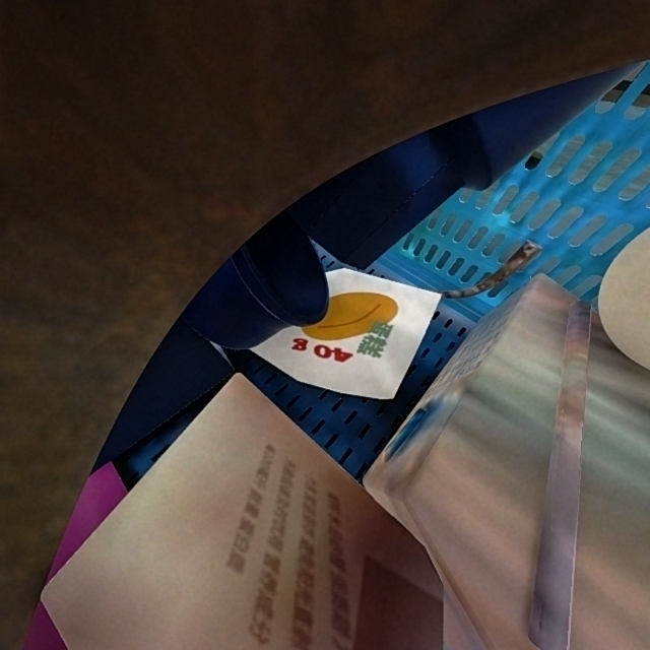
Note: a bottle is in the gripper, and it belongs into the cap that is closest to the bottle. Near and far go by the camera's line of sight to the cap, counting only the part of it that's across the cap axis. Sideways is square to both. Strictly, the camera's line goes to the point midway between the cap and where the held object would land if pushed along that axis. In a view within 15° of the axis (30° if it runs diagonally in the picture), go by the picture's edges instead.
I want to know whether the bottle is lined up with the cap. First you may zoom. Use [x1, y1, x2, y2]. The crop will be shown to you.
[130, 30, 470, 370]
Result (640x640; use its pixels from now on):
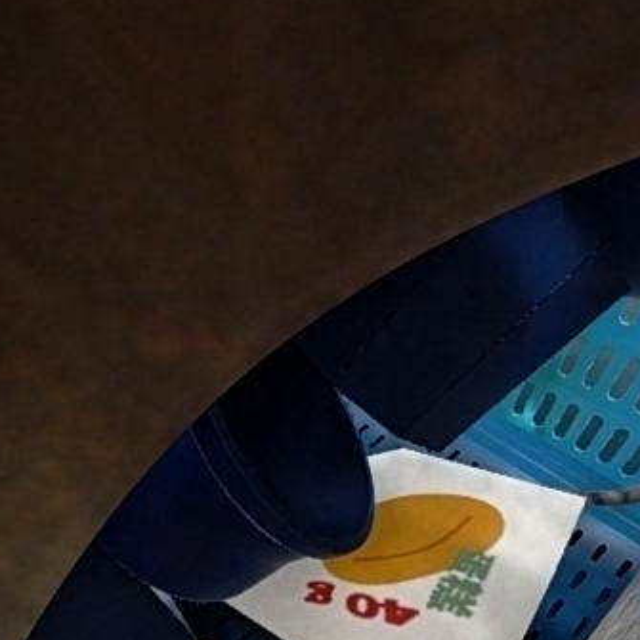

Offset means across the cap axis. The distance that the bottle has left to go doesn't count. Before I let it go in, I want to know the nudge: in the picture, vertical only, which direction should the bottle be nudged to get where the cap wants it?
Down

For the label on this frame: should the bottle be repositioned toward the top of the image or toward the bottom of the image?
Bottom

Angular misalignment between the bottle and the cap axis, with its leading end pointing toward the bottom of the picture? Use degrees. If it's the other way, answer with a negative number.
+17

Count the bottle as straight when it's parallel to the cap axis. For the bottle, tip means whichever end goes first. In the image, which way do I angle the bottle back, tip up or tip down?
Tip up

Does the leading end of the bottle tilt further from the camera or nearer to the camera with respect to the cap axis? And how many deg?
Further, 2°

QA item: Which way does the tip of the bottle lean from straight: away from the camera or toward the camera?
The tip leans 2° away from the camera.

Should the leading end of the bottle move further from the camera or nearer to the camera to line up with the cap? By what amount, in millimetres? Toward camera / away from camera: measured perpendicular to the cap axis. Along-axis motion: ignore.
Further, 0.4 mm
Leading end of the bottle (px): (361, 345)
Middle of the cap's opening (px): (305, 425)
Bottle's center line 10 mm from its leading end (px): (407, 289)
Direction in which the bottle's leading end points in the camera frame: [-0.66, 0.52, 0.54]
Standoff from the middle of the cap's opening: 15.4 mm
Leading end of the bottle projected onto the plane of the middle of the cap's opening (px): (285, 393)
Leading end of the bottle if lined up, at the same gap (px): (380, 383)
